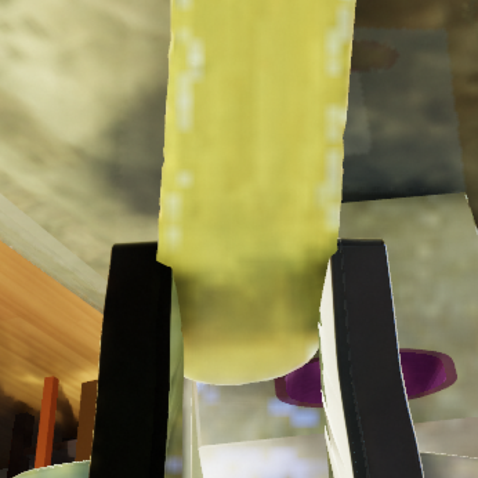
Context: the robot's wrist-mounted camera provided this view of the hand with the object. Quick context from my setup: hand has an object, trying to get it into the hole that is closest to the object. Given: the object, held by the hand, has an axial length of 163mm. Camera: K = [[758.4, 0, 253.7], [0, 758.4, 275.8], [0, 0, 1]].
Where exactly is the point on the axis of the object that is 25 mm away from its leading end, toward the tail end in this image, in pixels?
(240,306)

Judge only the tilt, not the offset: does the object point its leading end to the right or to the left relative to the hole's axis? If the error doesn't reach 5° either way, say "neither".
neither

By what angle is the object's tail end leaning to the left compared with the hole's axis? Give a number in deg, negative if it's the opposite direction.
1

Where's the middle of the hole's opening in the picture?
(365,377)

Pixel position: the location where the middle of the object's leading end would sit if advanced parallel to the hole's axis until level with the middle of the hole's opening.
(244,397)

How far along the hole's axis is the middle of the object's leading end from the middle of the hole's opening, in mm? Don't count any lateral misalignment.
8.3 mm

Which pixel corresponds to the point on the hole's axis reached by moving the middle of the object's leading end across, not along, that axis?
(372,357)

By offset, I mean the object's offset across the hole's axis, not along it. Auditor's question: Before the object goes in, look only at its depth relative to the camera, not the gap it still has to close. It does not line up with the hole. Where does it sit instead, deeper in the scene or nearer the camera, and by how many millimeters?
Nearer the camera, 7.7 mm

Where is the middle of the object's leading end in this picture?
(244,378)

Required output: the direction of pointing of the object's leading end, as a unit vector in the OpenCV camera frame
[0.01, 0.49, 0.87]

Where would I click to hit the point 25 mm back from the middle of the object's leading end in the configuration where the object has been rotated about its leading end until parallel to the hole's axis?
(243,304)

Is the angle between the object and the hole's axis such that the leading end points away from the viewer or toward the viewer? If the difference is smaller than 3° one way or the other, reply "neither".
neither
